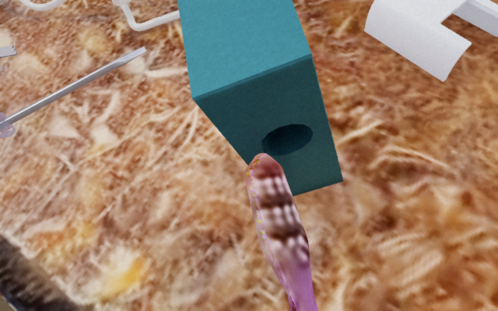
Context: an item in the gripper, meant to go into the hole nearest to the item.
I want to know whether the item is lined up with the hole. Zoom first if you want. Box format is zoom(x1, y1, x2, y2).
zoom(110, 40, 380, 310)
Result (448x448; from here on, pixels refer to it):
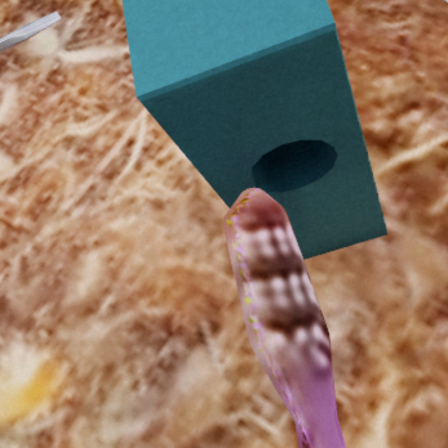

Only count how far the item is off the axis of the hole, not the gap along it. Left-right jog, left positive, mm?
-9.1 mm

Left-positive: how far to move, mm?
-9.1 mm

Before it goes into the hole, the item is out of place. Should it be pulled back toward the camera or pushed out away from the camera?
Pushed out

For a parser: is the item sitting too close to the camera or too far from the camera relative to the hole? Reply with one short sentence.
It is too close to the camera.

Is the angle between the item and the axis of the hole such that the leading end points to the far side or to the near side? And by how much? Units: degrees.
0°

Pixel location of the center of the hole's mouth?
[292, 167]

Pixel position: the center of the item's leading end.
[249, 197]

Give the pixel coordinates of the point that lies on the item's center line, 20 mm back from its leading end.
[276, 302]

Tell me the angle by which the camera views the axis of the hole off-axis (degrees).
61

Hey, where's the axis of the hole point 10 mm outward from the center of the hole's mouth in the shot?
[304, 212]

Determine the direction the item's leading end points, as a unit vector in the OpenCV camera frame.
[-0.20, -0.86, 0.46]

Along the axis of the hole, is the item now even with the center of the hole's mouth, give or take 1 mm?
No

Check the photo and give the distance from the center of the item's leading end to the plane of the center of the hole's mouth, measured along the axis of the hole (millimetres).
8.3

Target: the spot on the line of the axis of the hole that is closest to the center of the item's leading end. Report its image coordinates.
[302, 204]

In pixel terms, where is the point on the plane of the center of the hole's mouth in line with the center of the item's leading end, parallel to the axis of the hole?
[240, 159]
